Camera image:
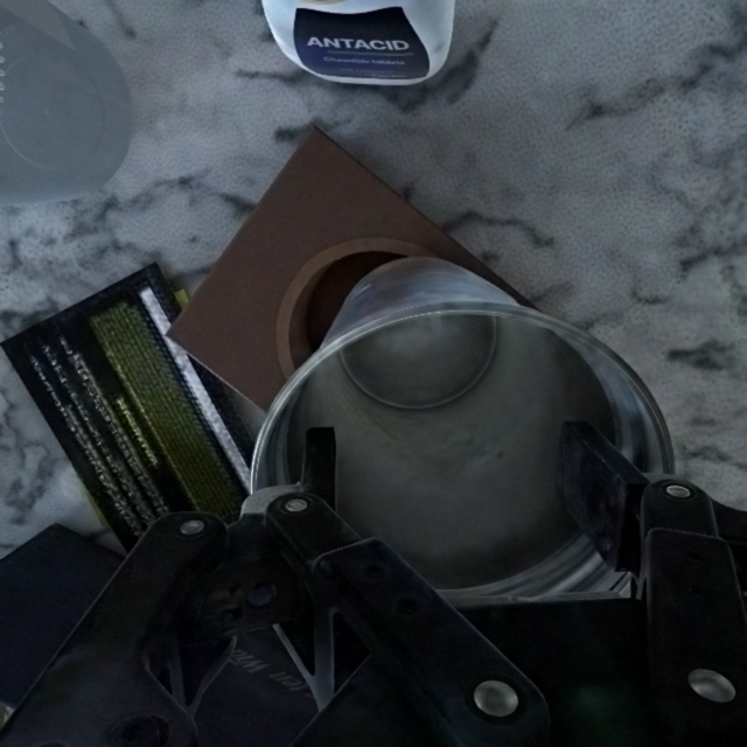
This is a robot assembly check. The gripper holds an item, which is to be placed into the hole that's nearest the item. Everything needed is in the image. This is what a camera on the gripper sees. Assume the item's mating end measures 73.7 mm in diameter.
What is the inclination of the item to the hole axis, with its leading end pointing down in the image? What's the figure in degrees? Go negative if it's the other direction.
-9.3

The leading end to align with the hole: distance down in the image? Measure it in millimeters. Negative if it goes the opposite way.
4.4

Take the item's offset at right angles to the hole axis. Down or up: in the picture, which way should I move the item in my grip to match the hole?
down
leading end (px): [418, 333]
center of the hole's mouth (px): [376, 340]
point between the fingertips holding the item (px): [444, 448]
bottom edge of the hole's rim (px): [376, 425]
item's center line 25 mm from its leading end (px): [423, 355]
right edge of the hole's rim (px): [466, 341]
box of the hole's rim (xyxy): [288, 251, 465, 425]
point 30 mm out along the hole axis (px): [369, 354]

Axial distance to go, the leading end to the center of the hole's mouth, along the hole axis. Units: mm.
Unclear from nearly end-on: about 0 to 24 mm. A look from the side would settle it.
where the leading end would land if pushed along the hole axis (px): [418, 330]
